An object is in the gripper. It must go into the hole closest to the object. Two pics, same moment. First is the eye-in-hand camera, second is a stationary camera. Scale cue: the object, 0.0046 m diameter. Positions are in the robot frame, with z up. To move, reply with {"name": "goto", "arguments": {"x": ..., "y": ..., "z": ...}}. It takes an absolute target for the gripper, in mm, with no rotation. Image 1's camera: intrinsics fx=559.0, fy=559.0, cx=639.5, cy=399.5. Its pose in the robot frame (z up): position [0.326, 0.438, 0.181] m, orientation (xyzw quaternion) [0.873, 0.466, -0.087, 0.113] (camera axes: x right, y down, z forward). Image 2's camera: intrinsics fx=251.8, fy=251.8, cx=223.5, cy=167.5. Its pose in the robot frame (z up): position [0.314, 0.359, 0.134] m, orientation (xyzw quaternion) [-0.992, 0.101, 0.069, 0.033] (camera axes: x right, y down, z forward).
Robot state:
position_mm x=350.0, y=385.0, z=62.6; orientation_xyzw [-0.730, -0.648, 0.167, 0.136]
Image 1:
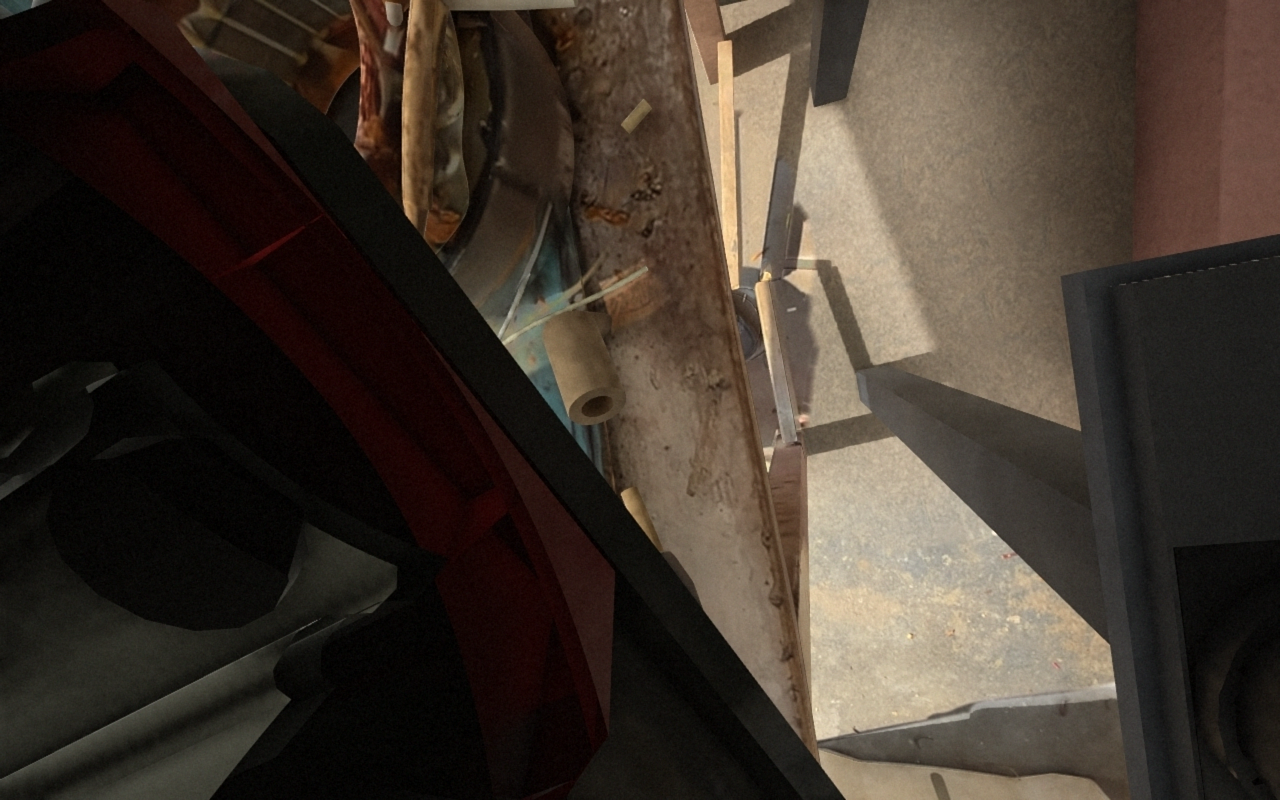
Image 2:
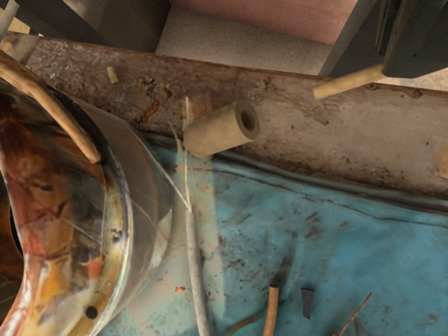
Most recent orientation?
[-0.730, -0.648, 0.167, 0.136]

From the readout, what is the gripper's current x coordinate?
350.0
